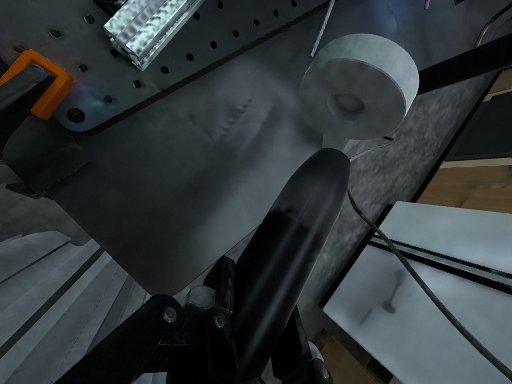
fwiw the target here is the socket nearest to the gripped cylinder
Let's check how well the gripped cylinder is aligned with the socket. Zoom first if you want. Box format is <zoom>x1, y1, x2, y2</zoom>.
<zoom>140, 90, 430, 380</zoom>
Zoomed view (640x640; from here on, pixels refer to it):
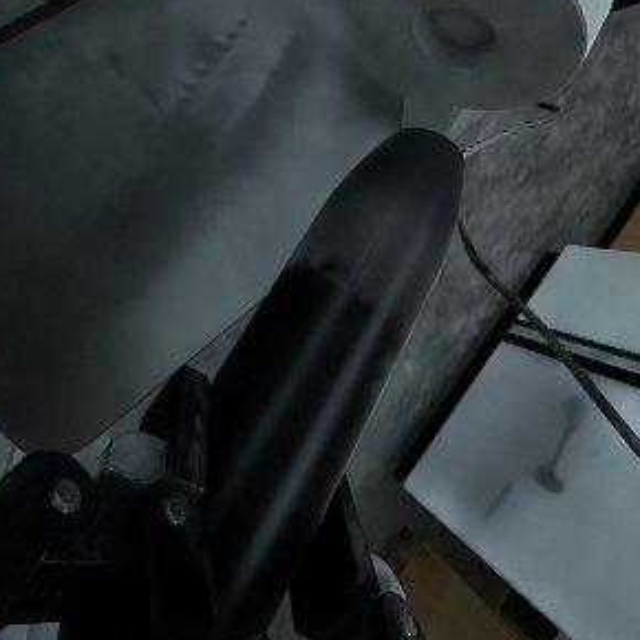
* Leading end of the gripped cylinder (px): x=426, y=151
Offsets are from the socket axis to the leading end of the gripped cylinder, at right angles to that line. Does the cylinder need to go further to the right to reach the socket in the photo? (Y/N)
N
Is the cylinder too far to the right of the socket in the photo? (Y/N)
Y
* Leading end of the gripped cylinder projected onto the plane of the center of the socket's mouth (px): x=494, y=30
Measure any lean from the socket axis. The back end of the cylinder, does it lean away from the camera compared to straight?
No
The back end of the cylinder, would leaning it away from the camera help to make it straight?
Yes
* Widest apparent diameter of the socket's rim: 87 px
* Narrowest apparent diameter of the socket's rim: 60 px
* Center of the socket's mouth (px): x=453, y=37
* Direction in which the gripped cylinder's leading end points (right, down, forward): [0.53, -0.78, 0.33]
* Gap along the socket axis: 51.1 mm
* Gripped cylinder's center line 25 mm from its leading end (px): x=393, y=211
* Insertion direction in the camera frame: [0.52, -0.84, 0.16]
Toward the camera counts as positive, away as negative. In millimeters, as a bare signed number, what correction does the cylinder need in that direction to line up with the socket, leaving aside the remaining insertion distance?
-11.1
